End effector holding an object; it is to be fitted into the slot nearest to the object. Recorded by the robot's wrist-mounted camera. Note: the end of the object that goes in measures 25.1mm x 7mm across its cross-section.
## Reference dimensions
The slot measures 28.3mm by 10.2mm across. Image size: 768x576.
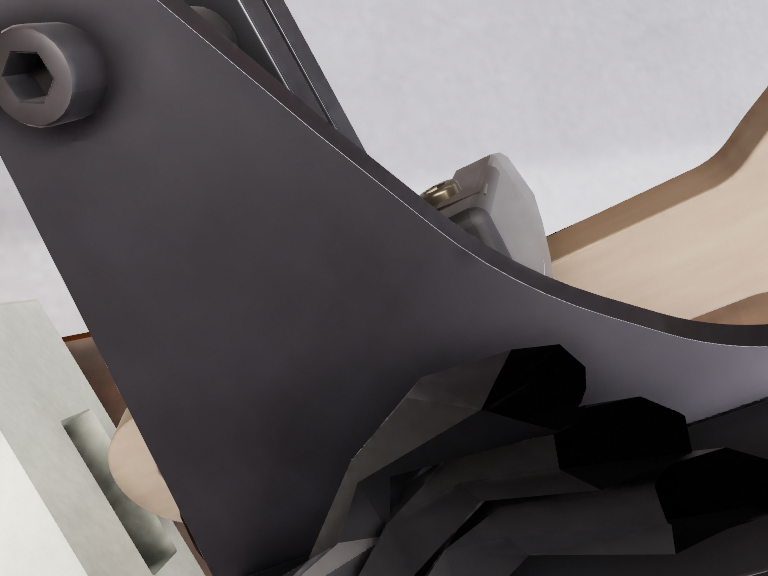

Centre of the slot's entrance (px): (121, 488)
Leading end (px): (132, 480)
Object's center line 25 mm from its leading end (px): (258, 427)
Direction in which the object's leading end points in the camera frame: [-0.88, 0.40, 0.27]
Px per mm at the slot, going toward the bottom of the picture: 6.2
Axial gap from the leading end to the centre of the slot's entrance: 1.4 mm
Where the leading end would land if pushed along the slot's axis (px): (125, 484)

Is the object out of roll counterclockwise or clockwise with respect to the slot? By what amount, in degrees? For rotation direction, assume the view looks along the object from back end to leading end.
Counterclockwise, 27 deg

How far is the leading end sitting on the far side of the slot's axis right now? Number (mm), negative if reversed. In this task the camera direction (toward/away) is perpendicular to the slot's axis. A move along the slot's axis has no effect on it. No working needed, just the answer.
1.7

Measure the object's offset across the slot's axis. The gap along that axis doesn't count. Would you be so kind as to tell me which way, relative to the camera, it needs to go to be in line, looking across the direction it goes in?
Toward the camera

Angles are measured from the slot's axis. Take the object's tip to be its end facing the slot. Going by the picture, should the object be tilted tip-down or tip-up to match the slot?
tip-down

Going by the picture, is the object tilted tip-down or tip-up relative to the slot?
tip-up

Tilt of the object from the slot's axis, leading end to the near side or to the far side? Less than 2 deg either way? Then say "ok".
Far side

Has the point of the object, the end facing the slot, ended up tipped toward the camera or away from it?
Away from it
